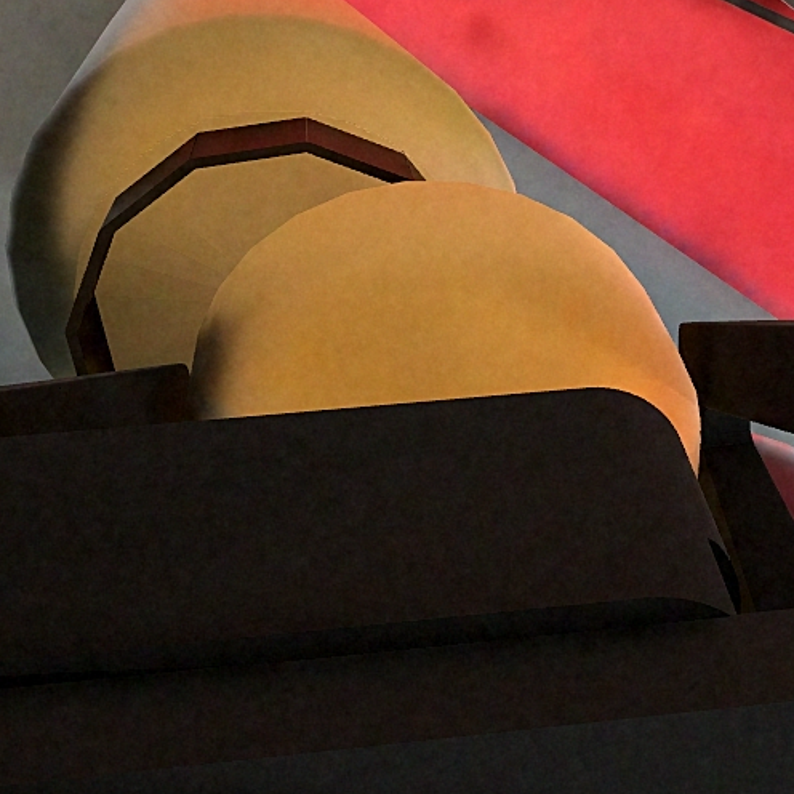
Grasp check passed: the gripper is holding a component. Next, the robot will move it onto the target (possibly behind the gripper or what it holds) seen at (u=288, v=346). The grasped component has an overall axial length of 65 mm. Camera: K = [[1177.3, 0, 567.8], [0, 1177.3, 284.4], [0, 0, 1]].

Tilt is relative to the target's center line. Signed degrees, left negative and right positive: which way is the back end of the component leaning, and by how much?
-5°
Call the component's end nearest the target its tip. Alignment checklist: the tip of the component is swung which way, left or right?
right
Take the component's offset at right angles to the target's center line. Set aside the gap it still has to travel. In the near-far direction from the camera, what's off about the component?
It's too far from the camera.
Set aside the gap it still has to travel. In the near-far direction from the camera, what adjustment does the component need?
Move it nearer the camera.
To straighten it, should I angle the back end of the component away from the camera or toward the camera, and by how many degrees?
Toward the camera, 8 degrees
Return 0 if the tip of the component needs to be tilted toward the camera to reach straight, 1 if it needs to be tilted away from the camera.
1
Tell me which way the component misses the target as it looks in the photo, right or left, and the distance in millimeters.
Right, 18 millimeters
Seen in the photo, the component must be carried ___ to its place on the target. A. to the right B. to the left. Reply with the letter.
B
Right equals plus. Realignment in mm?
-18 mm
